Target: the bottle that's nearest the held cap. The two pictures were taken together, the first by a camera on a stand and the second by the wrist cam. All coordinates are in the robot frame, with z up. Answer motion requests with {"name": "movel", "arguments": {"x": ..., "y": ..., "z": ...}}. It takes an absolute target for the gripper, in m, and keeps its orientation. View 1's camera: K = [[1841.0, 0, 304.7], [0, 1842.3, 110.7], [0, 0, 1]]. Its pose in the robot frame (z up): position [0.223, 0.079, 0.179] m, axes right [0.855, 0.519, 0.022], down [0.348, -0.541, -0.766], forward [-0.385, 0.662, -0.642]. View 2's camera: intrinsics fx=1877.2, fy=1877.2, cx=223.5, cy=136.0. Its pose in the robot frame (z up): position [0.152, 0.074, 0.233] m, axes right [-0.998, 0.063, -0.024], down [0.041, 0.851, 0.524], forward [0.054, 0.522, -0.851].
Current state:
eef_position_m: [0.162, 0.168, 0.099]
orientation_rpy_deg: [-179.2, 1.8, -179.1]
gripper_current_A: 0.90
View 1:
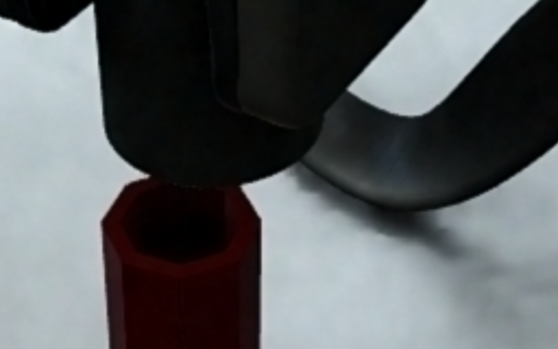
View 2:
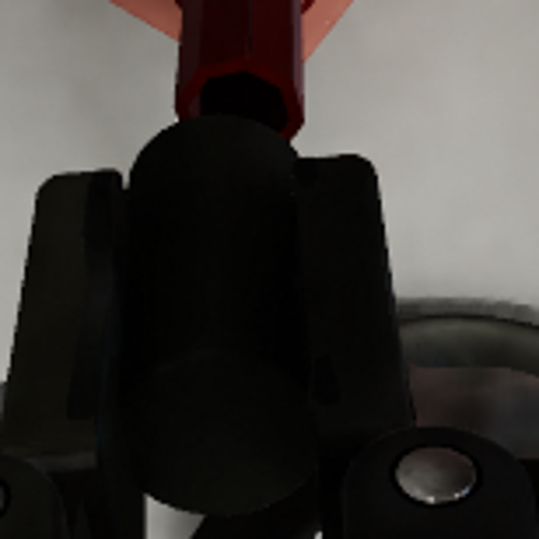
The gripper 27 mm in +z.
{"name": "movel", "arguments": {"x": 0.162, "y": 0.168, "z": 0.126}}

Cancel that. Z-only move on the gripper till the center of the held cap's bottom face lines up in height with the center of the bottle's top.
{"name": "movel", "arguments": {"x": 0.162, "y": 0.168, "z": 0.089}}
